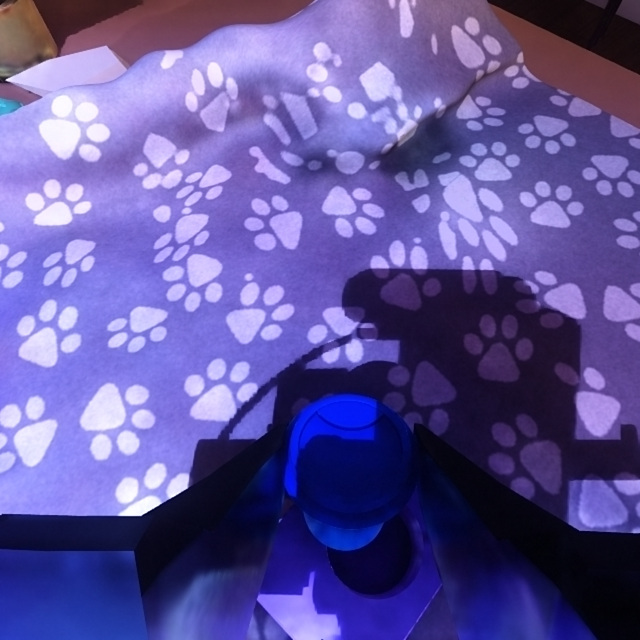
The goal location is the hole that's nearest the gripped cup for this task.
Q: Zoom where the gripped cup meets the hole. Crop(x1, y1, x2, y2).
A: crop(250, 360, 530, 640)
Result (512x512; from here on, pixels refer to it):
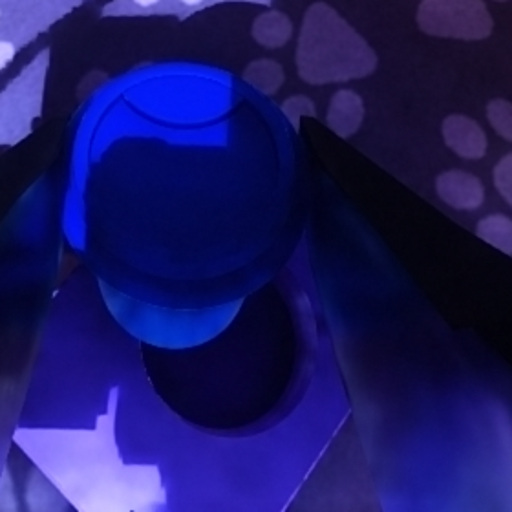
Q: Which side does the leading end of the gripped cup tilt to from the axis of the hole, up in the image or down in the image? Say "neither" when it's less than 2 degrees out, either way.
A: Down
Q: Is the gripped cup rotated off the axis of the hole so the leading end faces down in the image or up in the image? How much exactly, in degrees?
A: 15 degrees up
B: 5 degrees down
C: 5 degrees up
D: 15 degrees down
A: D
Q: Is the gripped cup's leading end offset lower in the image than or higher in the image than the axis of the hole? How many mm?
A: 9.9 mm higher
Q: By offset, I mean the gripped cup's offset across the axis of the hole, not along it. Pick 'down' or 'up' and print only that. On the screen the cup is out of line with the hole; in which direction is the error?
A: up
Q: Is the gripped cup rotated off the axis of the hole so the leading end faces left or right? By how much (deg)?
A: 1 degree left
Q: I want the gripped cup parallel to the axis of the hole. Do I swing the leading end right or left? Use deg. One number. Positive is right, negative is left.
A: 1
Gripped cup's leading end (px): x=172, y=272
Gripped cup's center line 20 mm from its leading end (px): x=176, y=226
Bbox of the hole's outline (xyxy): [139, 240, 317, 437]
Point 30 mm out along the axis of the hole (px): x=243, y=325
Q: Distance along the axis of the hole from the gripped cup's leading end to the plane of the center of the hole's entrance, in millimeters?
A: Hard to tell from nearly end-on: probably 0 to 13 mm. A side view would help.
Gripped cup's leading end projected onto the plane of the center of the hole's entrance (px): x=171, y=275
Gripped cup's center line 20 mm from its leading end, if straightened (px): x=174, y=259
